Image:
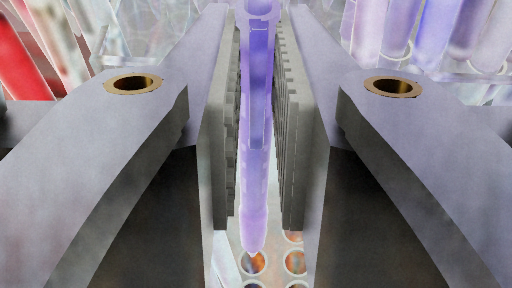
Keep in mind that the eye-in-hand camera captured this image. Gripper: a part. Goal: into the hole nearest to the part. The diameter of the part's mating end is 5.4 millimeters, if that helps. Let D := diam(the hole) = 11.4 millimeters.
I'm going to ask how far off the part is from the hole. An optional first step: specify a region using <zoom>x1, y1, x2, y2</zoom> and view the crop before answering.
<zoom>200, 188, 300, 288</zoom>
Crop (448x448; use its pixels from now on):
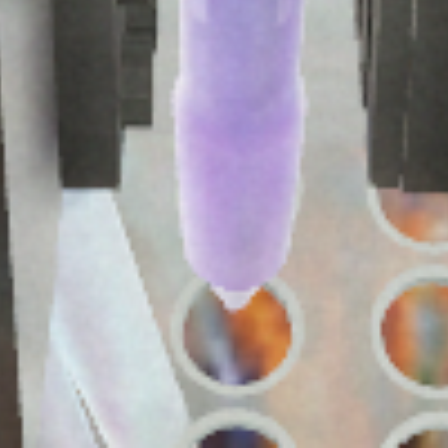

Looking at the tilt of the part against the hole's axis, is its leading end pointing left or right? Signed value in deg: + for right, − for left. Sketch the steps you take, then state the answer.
Leading end at (235, 305)
50 mm back along its center line: (240, 64)
If it were straight, that would be at (238, 127)
The difference has a component of 1.1 px right
At about 12.29 px/mm, that's 1.1 / 12.29 = 0.1 mm
Its tail end leans asin(0.1 / 50) = 0° that way
=> 0

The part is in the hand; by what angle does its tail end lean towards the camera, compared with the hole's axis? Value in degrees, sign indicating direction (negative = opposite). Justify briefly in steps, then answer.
If it were straight, the part would be seen about 16° from end-on
It's seen about 23° from end-on
Its tail end leans 23 - 16 = 7° away from the camera, so its leading end points towards the camera
=> -7

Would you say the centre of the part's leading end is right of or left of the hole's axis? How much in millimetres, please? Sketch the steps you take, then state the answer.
Leading end at (235, 305), hole at (237, 328)
Gap along the axis ≈ 0.7 mm
Pushed straight in, it lands at (235, 307)
Its miss has a component of 2.4 px left
Scale that way ≈ 9.68 px/mm
Offset = 2.4 / 9.68 = 0.2 mm
=> left, 0.2 mm

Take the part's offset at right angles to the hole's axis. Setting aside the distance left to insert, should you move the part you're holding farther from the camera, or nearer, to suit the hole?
Nearer
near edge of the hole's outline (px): (236, 385)
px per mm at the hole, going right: 9.7
